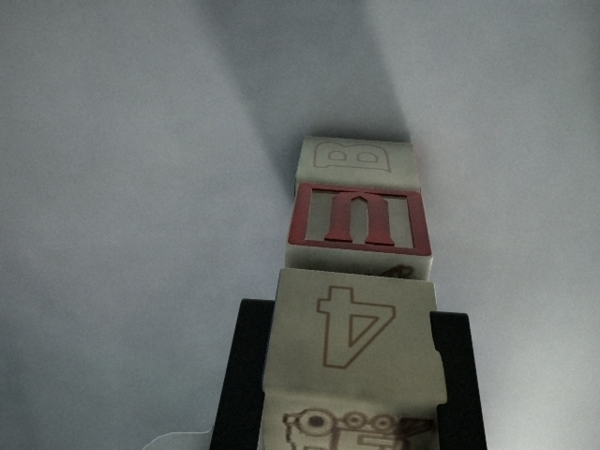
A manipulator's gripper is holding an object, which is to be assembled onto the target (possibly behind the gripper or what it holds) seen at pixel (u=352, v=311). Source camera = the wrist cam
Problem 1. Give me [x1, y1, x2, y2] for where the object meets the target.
[180, 110, 520, 450]
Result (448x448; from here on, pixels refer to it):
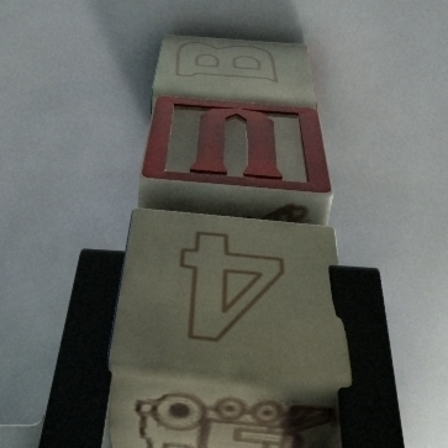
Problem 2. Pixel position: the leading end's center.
(224, 276)
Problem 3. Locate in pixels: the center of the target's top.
(226, 266)
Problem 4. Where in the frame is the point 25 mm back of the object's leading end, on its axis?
(219, 414)
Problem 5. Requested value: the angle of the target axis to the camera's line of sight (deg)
38°
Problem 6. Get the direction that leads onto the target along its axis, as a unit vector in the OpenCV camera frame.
[0.09, -0.50, 0.86]
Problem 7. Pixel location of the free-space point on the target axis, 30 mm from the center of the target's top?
(223, 408)
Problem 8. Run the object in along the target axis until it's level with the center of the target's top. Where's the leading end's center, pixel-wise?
(224, 265)
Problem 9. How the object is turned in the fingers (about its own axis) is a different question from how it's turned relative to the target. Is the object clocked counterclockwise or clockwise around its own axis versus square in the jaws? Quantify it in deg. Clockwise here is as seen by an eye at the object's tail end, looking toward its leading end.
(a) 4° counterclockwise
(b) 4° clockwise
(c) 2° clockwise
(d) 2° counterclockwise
c
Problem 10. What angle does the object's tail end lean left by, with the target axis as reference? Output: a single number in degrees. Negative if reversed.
0
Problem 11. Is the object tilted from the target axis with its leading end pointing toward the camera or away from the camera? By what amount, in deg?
toward, 9°
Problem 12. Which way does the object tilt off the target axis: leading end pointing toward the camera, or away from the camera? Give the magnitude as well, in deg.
toward, 9°
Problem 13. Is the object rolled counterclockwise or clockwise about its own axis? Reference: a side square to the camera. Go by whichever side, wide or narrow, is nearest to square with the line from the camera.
clockwise
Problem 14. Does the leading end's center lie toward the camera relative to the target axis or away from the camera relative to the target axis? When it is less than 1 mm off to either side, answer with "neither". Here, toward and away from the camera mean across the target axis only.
neither
